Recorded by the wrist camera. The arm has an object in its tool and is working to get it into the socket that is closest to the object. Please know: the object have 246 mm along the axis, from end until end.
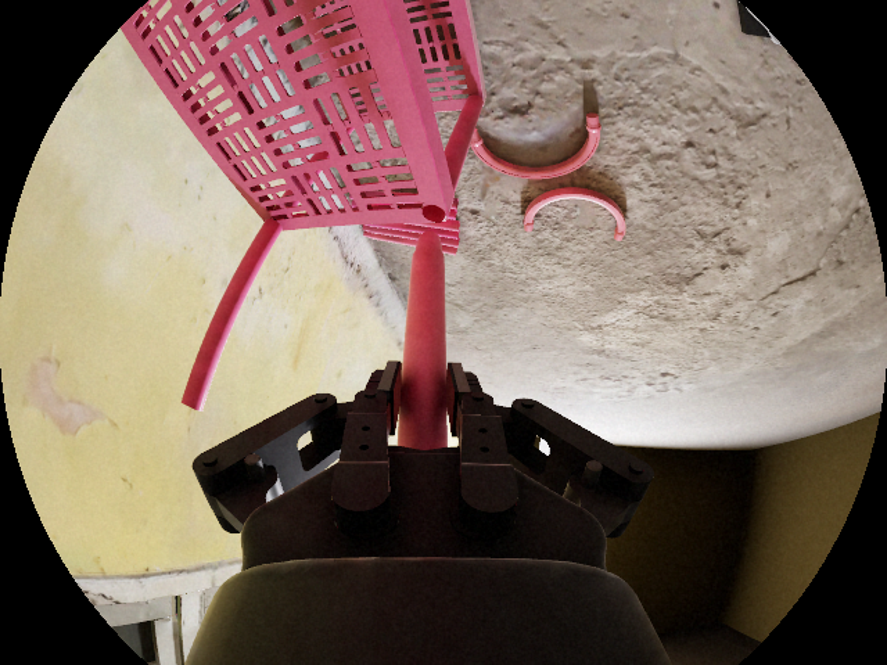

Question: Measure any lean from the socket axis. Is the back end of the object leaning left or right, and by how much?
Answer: Right, 8°

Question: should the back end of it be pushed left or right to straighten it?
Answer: left

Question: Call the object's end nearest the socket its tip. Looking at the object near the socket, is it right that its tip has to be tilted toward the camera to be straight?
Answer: Yes

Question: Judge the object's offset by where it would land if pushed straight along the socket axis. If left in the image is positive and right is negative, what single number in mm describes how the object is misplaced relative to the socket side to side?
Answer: -3.6 mm

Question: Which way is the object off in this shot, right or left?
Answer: It's off to the right.

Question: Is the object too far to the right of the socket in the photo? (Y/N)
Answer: Y
